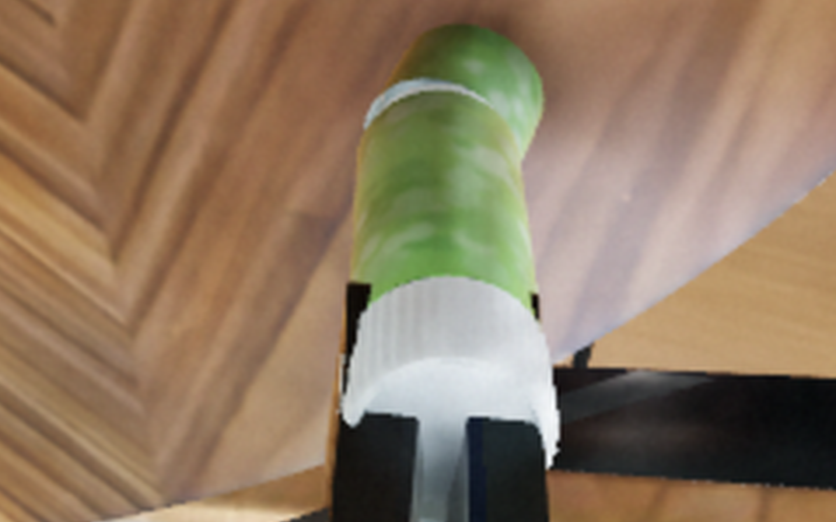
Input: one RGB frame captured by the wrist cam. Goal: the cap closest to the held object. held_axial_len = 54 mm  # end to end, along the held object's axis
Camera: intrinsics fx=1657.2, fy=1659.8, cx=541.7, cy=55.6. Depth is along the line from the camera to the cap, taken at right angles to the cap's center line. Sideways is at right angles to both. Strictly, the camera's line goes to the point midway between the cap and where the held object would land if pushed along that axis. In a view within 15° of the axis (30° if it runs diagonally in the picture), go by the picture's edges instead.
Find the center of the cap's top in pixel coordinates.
x=451, y=124
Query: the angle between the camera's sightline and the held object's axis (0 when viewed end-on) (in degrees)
28
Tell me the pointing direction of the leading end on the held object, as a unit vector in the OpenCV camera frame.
[-0.06, -0.42, 0.90]
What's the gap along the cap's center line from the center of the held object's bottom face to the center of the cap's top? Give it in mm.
3.6 mm
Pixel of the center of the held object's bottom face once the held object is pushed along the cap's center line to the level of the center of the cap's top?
x=446, y=127
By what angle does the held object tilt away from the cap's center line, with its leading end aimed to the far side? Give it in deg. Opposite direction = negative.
13
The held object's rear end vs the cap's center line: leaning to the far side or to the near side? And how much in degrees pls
13° to the near side
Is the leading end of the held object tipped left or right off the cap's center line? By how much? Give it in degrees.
13° left
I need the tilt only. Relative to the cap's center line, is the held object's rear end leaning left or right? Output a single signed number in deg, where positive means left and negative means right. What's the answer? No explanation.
-13
